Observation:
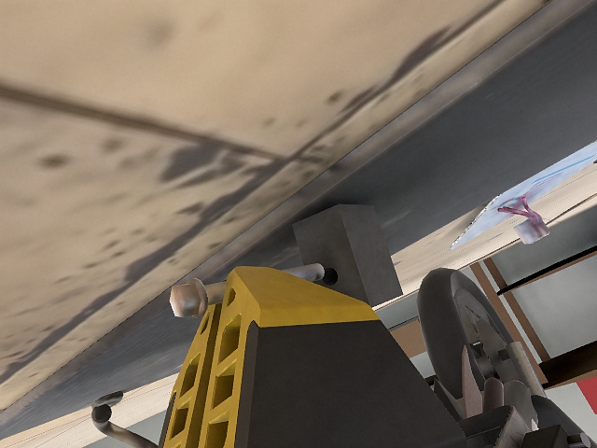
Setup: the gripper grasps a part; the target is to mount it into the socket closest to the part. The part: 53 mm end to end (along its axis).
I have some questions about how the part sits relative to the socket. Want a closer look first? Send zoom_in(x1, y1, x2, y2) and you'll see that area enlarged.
zoom_in(260, 220, 360, 320)
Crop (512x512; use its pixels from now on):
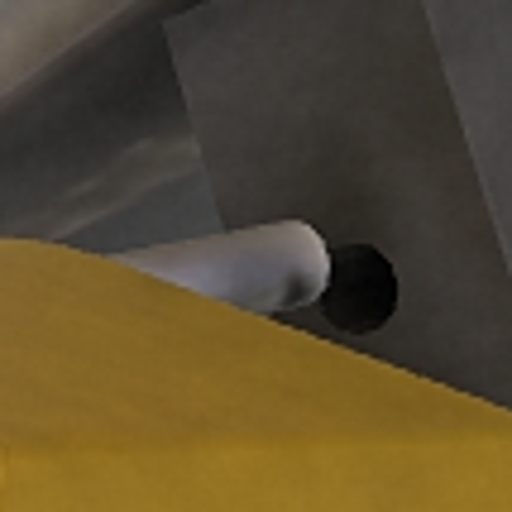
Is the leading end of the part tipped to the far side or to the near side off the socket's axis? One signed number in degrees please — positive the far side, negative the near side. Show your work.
Leading end at [296, 262]
10 mm back along its center line: [186, 286]
If it were straight, that would be at [214, 279]
The difference has a component of 31.2 px to the far side
At about 12.72 px/mm, that's 31.2 / 12.72 = 2.5 mm
Its tail end leans asin(2.5 / 10) = 14° that way, so its leading end points to the near side
Answer: -14
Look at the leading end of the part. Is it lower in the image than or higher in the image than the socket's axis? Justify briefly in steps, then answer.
Leading end at [296, 262], socket at [355, 288]
Gap along the axis ≈ 6.0 mm
Pushed straight in, it lands at [341, 253]
Its miss has a component of 37.5 px toward the top of the picture
Scale that way ≈ 14.45 px/mm
Offset = 37.5 / 14.45 = 2.6 mm
Answer: higher
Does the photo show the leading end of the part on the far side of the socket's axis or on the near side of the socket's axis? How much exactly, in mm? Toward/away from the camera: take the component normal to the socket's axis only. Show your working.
Leading end at [296, 262], socket at [355, 288]
Gap along the axis ≈ 6.0 mm
Pushed straight in, it lands at [341, 253]
Its miss has a component of 6.2 px to the far side
Scale that way ≈ 12.26 px/mm
Offset = 6.2 / 12.26 = 0.5 mm
Answer: 0.5 mm to the far side
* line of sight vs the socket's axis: 31 degrees
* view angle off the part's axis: 47 degrees
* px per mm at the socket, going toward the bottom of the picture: 14.5
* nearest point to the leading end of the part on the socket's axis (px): [310, 298]
